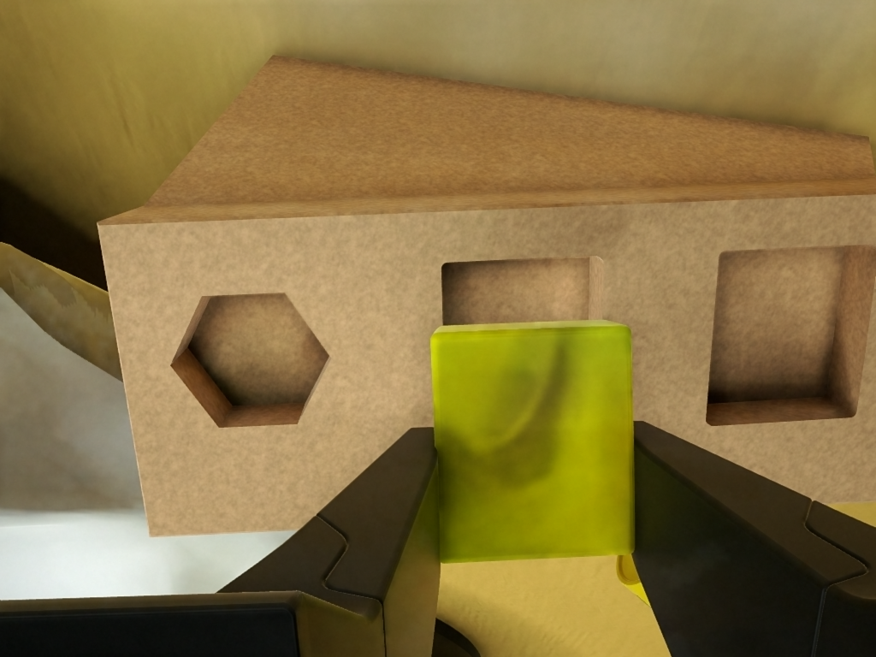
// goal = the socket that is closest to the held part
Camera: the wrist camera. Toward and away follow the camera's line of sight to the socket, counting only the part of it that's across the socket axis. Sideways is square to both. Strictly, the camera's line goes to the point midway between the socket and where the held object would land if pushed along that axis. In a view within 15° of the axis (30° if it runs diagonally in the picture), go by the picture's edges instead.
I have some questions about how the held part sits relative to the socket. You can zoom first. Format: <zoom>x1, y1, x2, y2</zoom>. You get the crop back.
<zoom>280, 170, 710, 600</zoom>
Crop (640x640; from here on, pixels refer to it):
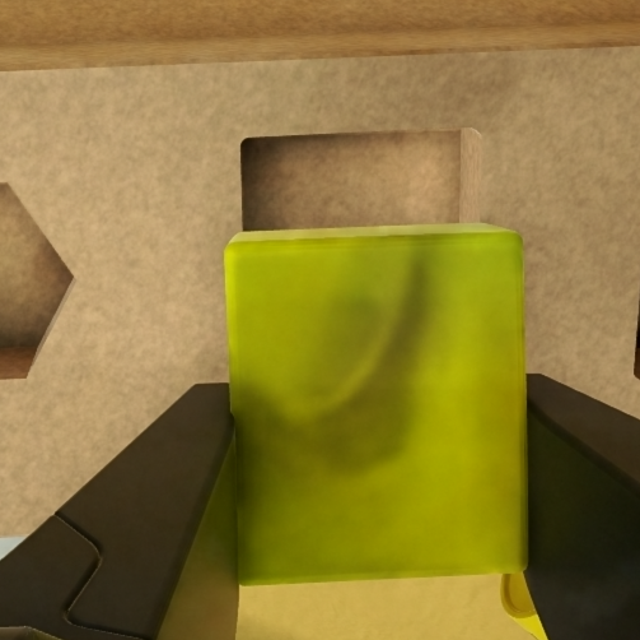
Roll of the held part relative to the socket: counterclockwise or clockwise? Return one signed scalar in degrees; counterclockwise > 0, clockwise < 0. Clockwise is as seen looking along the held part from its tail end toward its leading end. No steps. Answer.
0
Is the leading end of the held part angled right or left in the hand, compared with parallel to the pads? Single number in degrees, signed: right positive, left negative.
0
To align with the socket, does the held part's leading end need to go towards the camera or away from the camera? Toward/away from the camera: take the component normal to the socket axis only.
towards
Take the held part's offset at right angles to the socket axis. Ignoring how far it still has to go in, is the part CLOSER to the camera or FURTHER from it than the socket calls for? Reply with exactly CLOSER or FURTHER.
FURTHER
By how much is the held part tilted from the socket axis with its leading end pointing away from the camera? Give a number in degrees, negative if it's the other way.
11
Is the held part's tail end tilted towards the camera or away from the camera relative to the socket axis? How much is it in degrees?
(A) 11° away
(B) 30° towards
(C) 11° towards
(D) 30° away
C
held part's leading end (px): (362, 375)
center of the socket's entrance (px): (360, 267)
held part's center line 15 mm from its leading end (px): (381, 411)
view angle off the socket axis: 20°
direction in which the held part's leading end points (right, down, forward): [0.00, -0.10, 1.00]
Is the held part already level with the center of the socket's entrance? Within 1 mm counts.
no
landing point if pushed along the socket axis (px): (340, 312)
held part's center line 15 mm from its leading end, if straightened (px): (385, 440)
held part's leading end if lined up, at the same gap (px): (387, 325)
